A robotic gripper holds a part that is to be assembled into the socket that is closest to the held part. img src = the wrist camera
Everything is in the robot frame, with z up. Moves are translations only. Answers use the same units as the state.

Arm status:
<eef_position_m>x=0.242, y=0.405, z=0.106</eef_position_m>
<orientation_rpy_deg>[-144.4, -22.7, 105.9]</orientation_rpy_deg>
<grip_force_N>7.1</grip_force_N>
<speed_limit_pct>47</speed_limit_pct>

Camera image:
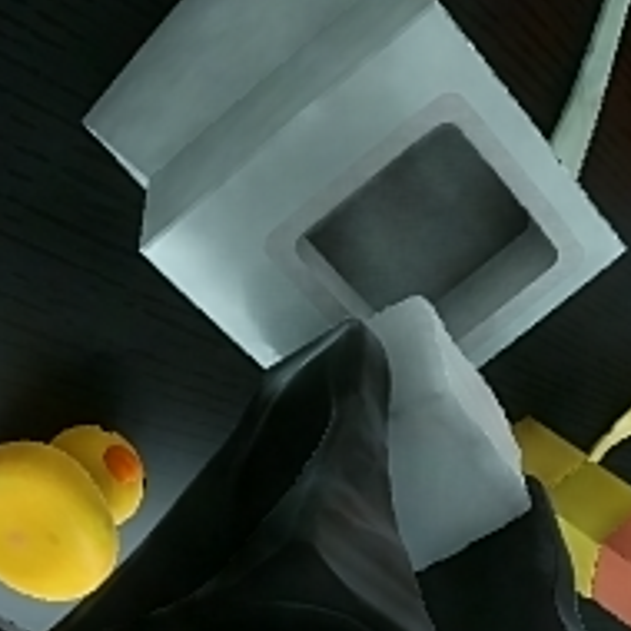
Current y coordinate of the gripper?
0.405 m
